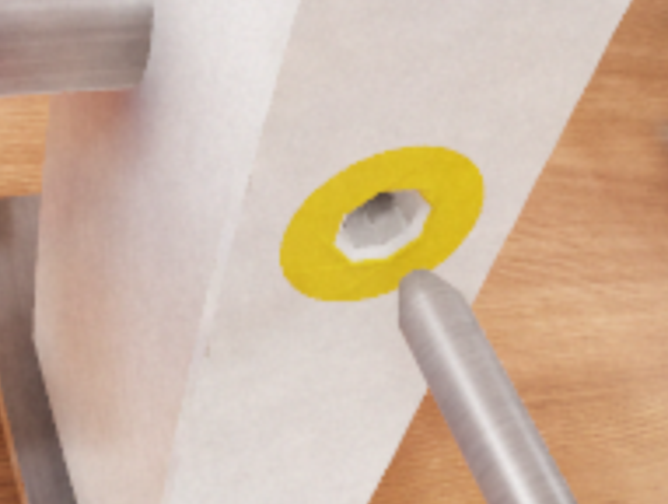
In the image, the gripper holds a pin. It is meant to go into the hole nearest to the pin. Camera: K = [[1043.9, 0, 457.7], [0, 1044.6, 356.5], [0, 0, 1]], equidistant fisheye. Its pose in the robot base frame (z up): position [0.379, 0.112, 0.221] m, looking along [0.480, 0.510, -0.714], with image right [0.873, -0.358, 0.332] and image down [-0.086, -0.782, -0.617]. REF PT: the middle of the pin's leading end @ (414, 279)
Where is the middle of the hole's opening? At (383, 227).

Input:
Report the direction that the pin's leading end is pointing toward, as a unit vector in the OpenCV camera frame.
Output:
[-0.40, -0.77, 0.50]

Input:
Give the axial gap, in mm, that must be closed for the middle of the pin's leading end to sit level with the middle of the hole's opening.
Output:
9 mm

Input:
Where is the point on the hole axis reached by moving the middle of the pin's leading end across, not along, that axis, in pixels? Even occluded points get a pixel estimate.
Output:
(413, 282)

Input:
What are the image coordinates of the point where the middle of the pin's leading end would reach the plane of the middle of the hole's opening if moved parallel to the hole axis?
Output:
(384, 224)

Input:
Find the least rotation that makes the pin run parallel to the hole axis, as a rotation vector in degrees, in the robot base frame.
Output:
[1, 0, 2]

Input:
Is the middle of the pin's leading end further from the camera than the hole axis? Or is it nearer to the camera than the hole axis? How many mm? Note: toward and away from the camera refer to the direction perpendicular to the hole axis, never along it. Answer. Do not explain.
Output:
0 mm

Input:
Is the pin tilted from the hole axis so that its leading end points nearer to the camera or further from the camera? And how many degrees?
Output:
further, 2 degrees

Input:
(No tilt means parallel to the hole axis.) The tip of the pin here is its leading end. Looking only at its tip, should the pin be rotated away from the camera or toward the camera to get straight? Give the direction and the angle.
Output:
Toward the camera, 2°

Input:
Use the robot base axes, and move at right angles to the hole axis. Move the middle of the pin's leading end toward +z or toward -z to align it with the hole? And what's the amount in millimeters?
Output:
-z, 1 mm

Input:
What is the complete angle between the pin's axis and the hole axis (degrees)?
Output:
2 degrees
